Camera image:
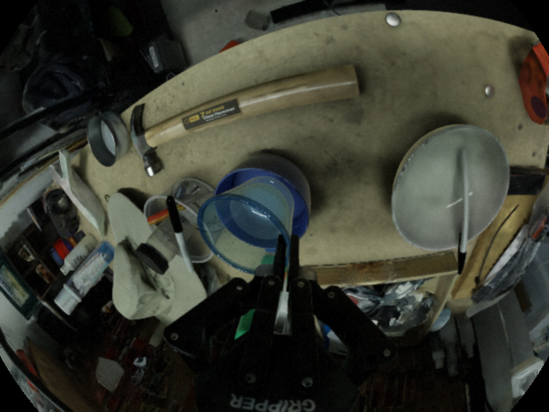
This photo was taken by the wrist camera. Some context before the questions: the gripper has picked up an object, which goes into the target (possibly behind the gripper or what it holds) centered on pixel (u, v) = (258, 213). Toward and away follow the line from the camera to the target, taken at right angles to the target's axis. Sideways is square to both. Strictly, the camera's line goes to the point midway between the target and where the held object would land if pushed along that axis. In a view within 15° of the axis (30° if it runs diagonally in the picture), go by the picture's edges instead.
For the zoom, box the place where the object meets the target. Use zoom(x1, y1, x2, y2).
zoom(140, 90, 370, 320)
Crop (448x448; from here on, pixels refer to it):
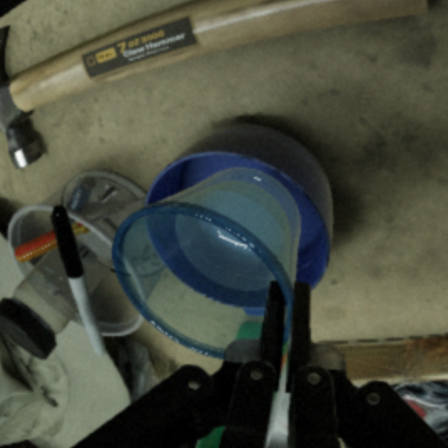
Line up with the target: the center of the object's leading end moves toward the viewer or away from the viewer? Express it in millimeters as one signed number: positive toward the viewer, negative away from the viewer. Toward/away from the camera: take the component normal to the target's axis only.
-26.2
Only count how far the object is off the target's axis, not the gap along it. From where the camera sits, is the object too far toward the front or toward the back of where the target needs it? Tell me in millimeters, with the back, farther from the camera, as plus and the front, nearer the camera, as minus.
-26.2 mm
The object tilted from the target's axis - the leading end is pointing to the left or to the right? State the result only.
Right
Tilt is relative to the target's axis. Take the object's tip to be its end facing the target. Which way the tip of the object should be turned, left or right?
It should be turned to the left.
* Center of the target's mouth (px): (232, 240)
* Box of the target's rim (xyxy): [147, 155, 326, 307]
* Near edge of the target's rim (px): (268, 167)
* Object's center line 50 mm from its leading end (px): (207, 276)
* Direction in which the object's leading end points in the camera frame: [0.34, -0.55, 0.77]
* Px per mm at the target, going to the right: 1.8
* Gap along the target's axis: 3.8 mm
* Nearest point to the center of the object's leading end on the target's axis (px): (229, 245)
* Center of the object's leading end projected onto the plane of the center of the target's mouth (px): (252, 208)
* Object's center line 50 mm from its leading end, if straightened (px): (218, 279)
